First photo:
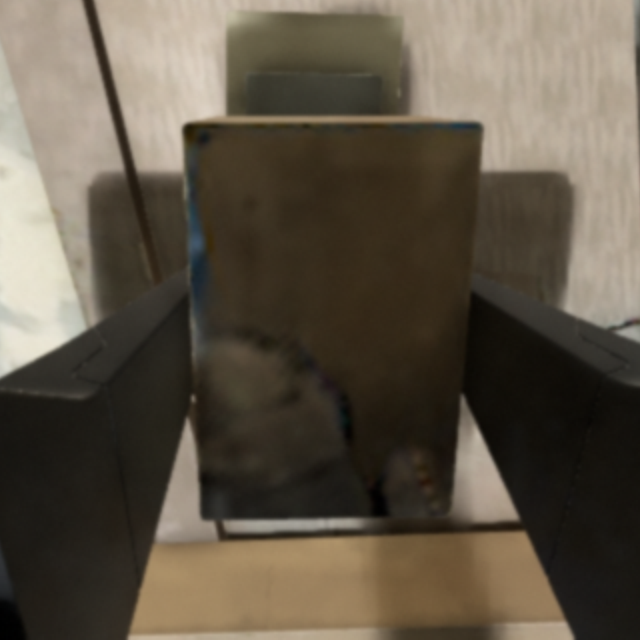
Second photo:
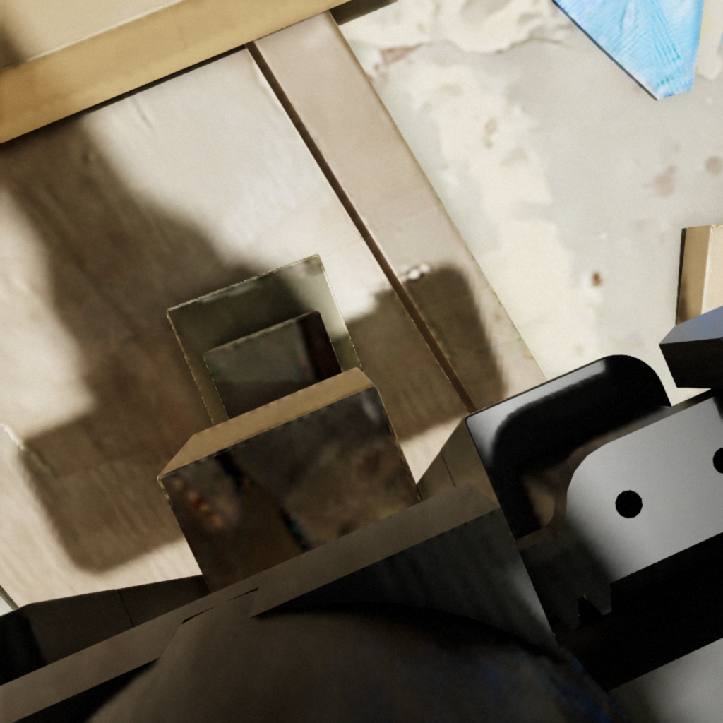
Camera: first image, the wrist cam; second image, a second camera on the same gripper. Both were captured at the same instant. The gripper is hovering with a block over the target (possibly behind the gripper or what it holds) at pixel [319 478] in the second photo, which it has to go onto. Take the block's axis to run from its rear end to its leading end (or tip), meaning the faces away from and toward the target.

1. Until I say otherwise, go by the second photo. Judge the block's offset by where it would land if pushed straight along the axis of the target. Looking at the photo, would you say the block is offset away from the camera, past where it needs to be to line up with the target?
Yes
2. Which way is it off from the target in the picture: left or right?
Right
